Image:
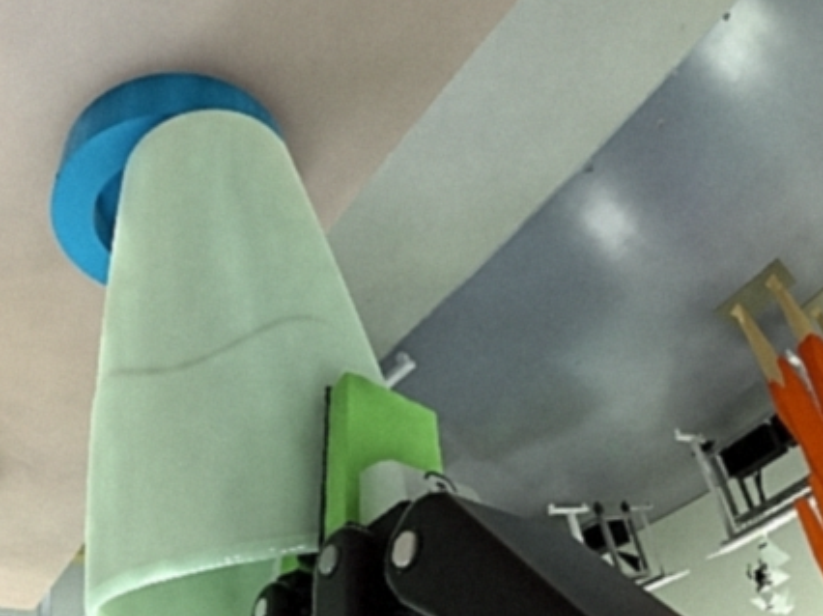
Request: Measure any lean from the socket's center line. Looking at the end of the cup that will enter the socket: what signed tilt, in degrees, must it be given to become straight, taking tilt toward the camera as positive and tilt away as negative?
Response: 1.5°
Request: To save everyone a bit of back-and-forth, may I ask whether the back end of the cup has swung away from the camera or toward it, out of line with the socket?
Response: Toward
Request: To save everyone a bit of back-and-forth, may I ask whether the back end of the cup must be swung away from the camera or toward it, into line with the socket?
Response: Away
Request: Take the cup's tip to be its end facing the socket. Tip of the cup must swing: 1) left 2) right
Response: 2
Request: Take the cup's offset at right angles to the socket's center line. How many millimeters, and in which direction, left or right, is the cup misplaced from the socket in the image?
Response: 14.4 mm, right
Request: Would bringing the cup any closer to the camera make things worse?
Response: Yes
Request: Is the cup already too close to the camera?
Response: Yes
